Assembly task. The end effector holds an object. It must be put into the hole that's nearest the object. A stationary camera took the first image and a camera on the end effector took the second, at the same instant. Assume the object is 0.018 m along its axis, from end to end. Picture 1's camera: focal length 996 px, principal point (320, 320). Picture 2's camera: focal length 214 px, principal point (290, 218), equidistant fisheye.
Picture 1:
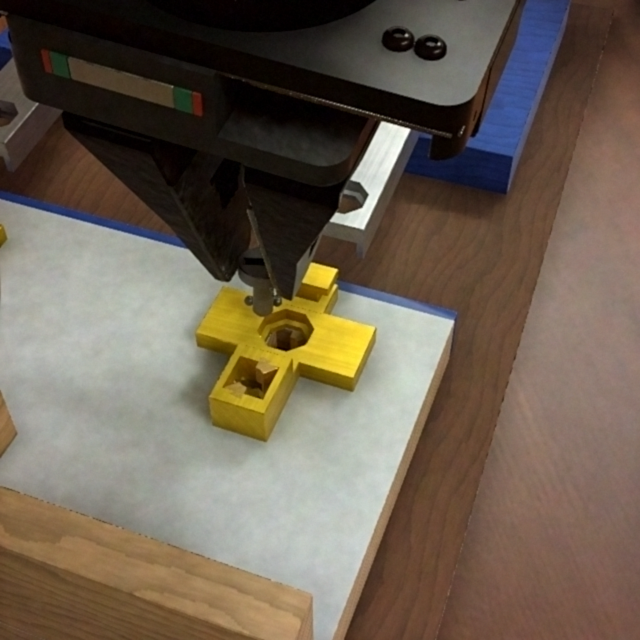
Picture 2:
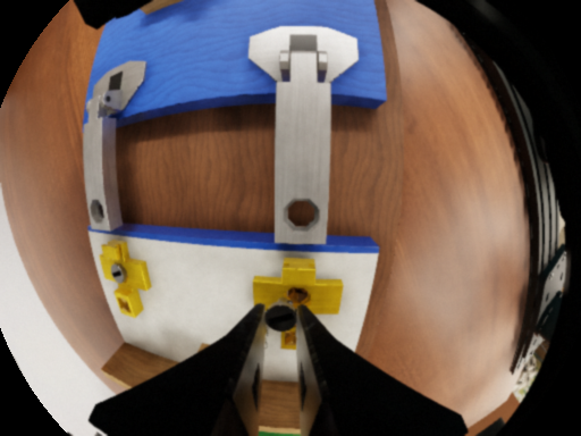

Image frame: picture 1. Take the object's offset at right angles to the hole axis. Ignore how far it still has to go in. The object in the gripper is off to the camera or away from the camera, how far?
Away from the camera, 4 mm.
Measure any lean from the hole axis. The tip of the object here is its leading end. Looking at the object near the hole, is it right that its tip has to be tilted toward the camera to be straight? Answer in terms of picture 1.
No
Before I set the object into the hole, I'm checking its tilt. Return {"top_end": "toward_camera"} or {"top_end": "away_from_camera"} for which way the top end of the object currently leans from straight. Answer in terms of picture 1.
{"top_end": "away_from_camera"}
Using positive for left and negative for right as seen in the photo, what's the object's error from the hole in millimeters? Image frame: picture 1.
+6 mm
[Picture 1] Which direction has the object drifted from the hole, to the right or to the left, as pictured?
It has drifted to the left.
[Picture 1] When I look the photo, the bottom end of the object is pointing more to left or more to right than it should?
left
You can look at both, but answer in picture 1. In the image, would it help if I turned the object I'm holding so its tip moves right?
Yes
